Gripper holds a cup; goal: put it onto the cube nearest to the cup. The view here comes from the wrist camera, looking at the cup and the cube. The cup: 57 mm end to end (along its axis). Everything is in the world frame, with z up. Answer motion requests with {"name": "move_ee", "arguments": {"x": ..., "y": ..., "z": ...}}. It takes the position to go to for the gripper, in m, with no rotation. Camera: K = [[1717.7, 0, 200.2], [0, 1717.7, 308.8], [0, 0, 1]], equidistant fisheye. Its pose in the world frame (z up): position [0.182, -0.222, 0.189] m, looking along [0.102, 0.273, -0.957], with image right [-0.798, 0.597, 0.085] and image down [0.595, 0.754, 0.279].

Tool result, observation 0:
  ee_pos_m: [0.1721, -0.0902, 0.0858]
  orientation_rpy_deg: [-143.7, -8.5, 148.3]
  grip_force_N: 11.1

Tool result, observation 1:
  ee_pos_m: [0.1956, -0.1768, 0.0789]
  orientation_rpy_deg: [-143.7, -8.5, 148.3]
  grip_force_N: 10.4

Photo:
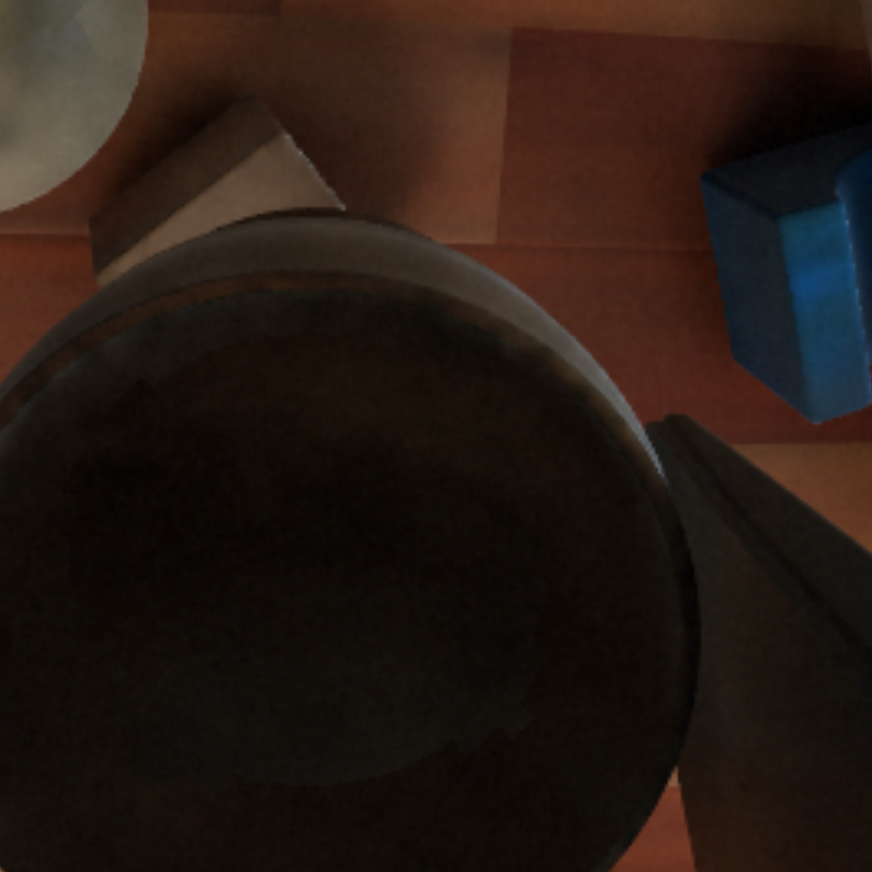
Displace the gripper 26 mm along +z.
{"name": "move_ee", "arguments": {"x": 0.1956, "y": -0.1768, "z": 0.1049}}
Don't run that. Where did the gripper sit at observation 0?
[0.1721, -0.0902, 0.0858]
